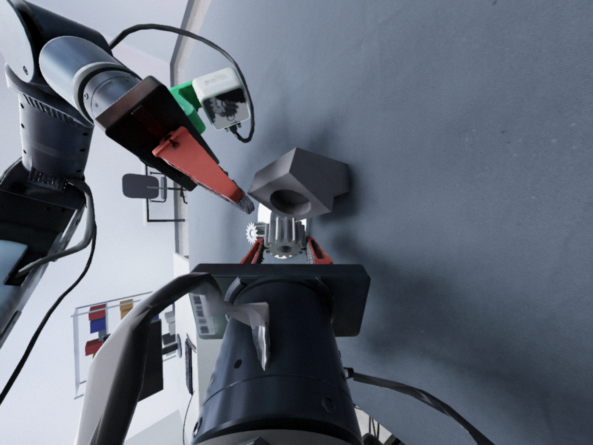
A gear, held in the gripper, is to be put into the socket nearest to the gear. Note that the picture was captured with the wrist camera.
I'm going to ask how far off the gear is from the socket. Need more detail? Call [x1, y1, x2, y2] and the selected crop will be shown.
[220, 150, 320, 250]
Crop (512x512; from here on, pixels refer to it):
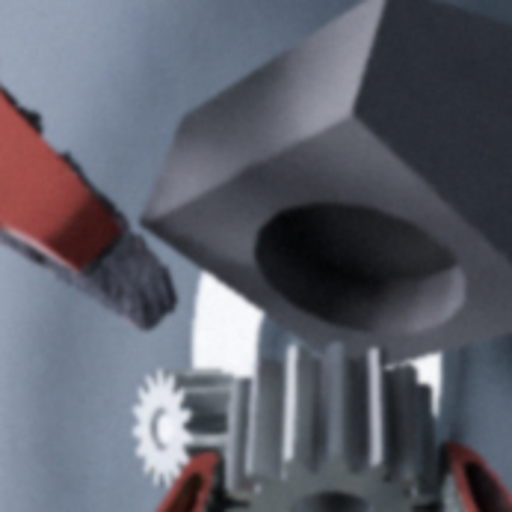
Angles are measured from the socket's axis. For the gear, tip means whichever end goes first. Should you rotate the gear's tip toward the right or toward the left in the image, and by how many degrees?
Toward the right, 12°
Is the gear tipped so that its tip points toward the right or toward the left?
Its tip points toward the left.
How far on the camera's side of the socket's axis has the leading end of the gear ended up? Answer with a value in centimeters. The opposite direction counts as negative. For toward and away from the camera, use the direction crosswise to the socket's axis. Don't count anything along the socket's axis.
-1.33
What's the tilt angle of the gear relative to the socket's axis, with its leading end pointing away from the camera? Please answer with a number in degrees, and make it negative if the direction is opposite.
6
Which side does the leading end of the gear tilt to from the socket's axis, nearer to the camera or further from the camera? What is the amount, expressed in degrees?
6° further
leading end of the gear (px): (332, 399)
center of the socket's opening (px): (358, 274)
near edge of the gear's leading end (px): (345, 341)
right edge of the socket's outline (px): (462, 302)
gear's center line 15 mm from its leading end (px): (331, 463)
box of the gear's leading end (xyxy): [230, 340, 432, 449]
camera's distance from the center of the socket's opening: 20.3 cm
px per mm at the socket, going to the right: 4.8
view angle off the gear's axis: 58°
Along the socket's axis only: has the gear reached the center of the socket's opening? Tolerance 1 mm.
no
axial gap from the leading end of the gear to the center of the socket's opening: 2.30 cm
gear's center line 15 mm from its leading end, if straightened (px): (315, 464)
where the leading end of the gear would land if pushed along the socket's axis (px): (356, 308)
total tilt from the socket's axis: 13°
